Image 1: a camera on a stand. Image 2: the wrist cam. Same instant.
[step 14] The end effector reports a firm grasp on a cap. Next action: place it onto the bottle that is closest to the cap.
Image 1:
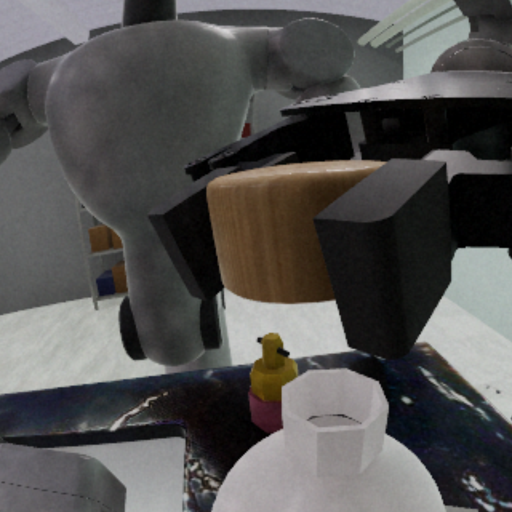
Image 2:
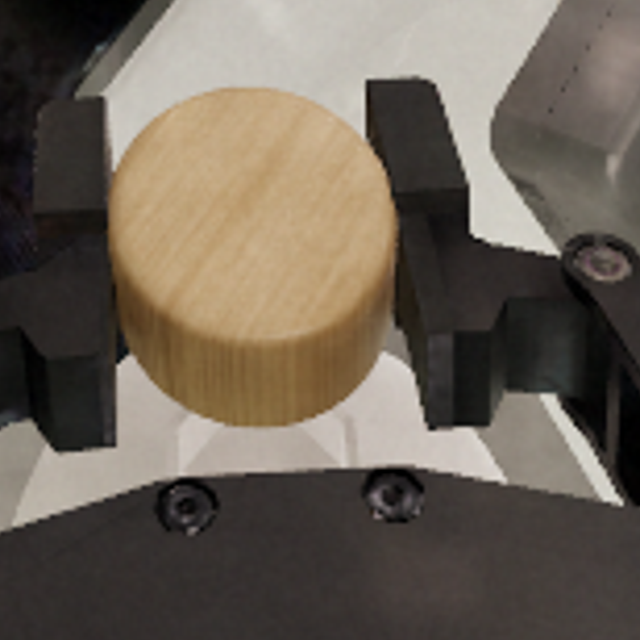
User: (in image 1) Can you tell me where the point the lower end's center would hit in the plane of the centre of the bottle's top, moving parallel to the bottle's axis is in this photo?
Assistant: (312, 412)
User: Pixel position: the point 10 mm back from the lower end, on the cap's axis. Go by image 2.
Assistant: (251, 238)
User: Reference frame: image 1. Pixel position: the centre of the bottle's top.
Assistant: (333, 396)
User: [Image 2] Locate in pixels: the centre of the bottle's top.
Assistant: (262, 463)
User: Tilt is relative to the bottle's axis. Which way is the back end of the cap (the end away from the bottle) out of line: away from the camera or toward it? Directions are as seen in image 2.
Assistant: Away from the camera
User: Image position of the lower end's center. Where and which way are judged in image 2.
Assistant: (252, 290)
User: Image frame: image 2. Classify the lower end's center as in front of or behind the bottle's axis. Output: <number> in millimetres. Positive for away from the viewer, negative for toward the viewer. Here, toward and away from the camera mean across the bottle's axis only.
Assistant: 7.0
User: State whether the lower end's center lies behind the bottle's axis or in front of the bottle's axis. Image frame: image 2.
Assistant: behind
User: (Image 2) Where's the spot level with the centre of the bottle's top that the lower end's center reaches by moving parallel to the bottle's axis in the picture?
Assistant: (258, 401)
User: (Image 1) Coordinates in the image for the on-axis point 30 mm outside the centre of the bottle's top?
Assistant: (336, 261)
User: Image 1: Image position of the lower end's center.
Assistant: (311, 266)
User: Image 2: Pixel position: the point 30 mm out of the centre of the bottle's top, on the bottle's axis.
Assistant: (257, 359)
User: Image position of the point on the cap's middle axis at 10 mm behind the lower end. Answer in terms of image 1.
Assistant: (306, 207)
